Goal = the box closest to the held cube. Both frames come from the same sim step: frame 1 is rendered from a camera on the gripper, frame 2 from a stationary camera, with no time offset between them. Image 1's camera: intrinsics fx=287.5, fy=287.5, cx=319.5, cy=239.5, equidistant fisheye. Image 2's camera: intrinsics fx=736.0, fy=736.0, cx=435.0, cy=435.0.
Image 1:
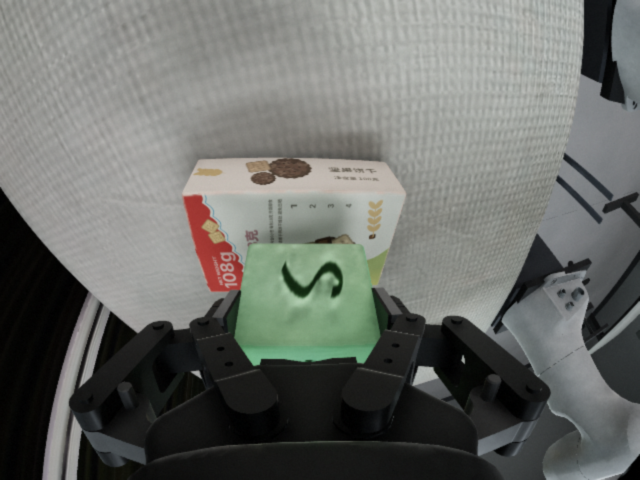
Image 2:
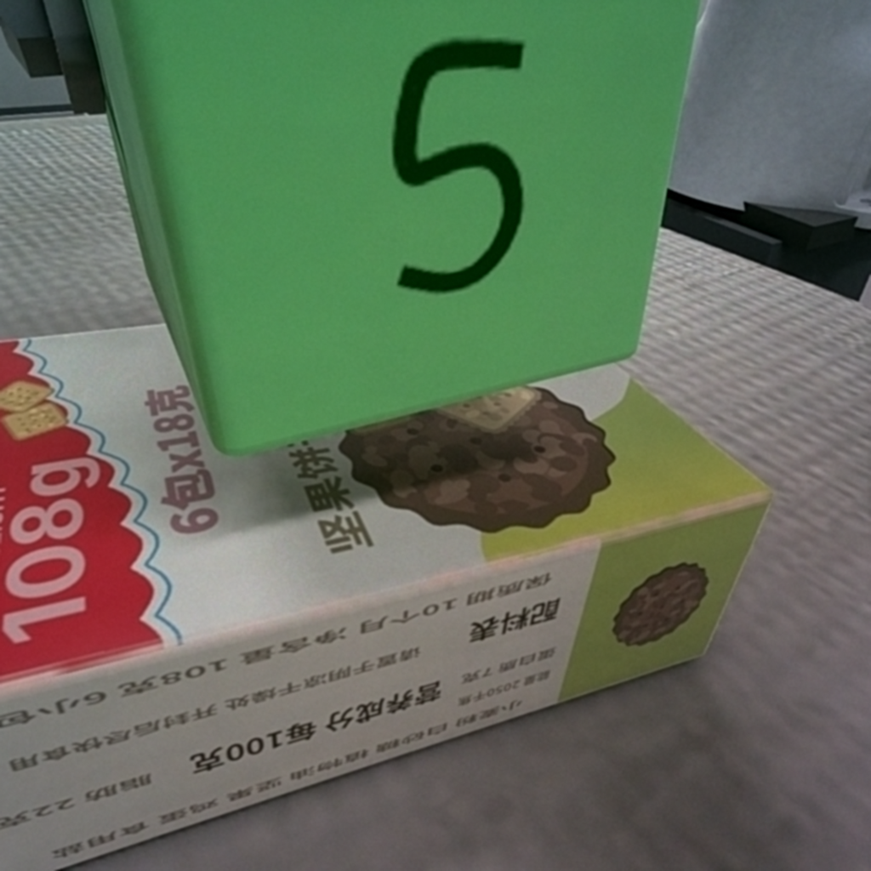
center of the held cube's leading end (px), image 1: (306, 278)
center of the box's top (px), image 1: (296, 249)
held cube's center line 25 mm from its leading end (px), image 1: (307, 308)
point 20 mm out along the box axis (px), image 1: (297, 270)
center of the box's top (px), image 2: (333, 412)
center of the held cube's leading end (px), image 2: (371, 316)
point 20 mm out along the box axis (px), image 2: (332, 325)
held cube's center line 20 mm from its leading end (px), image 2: (364, 211)
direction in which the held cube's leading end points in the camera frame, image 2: [0.00, 0.81, 0.59]
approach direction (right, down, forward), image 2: [-0.07, 0.82, 0.57]
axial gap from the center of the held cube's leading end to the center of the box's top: 23.6 mm
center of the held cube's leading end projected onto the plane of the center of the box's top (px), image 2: (368, 421)
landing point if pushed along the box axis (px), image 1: (303, 254)

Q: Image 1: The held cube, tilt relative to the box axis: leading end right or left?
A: right

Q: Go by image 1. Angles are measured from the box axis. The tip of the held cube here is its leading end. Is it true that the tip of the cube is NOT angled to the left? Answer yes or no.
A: yes

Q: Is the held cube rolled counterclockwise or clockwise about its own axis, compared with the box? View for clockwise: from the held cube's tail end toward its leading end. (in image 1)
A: counterclockwise

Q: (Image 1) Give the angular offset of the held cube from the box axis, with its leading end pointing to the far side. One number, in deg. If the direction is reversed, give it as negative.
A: +1

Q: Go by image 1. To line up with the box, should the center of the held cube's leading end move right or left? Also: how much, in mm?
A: 5.5 mm left

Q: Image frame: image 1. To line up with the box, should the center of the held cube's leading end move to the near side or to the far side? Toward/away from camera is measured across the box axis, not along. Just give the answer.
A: near side

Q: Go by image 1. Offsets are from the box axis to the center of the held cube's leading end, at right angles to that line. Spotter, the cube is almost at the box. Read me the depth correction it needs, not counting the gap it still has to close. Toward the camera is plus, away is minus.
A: +5.7 mm
